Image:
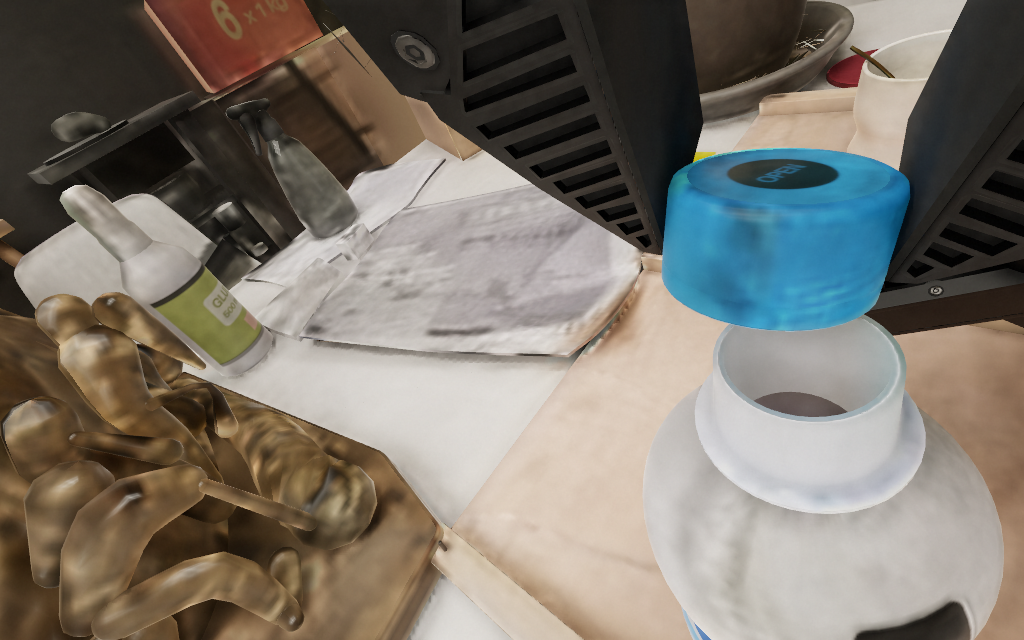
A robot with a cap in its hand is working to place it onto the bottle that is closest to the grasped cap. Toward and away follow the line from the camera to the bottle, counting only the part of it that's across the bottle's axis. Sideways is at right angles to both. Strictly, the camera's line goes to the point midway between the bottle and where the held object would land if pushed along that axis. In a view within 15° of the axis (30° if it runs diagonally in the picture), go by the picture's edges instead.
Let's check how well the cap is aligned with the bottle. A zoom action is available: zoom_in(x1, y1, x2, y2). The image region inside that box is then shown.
zoom_in(630, 90, 1020, 480)
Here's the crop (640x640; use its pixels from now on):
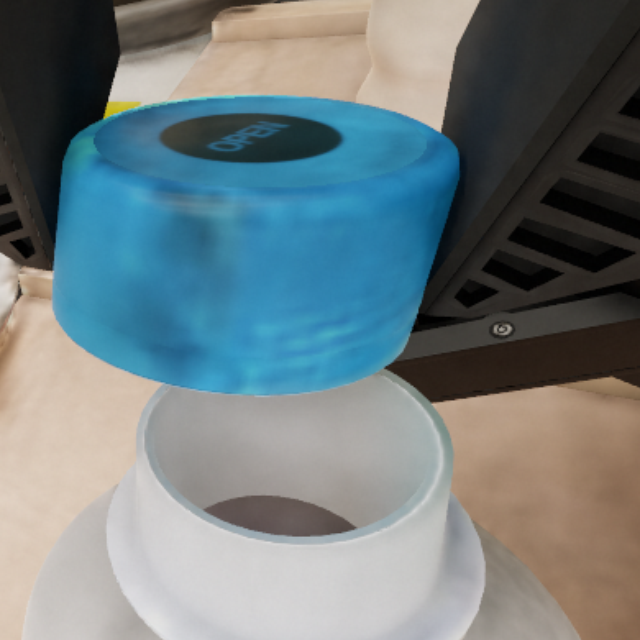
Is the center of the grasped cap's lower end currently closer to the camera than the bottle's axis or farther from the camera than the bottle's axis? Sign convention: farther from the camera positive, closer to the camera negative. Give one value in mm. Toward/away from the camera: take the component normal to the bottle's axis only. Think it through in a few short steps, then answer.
Leading end at [215, 308], bottle at [280, 437]
Gap along the axis ≈ 6.8 mm
Pushed straight on, it lands at [216, 357]
Its miss has a component of 79.0 px farther from the camera
Scale that way ≈ 7.43 px/mm
Offset = 79.0 / 7.43 = 10.6 mm
=> 10.6
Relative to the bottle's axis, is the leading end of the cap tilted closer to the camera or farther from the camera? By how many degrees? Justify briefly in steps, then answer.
If it were straight, the cap would be seen about 49° from end-on
It's seen about 62° from end-on
Its top leans 62 - 49 = 13° farther from the camera, so its leading end points closer to the camera
=> 13° closer
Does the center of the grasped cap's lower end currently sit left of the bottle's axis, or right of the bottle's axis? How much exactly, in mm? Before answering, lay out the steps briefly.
Leading end at [215, 308], bottle at [280, 437]
Gap along the axis ≈ 6.8 mm
Pushed straight on, it lands at [216, 357]
Its miss has a component of 64.7 px left
Scale that way ≈ 11.69 px/mm
Offset = 64.7 / 11.69 = 5.5 mm
=> 5.5 mm left
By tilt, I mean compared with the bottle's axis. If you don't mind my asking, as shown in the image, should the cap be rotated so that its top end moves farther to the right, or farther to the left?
Its top end should move 9° farther to the left.
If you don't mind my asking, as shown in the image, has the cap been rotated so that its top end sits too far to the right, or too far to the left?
Its top end sits 9° too far to the right.
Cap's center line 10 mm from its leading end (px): [232, 212]
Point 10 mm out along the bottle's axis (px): [284, 361]
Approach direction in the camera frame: [0.35, 0.70, 0.63]
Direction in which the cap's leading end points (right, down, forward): [0.12, 0.83, 0.54]
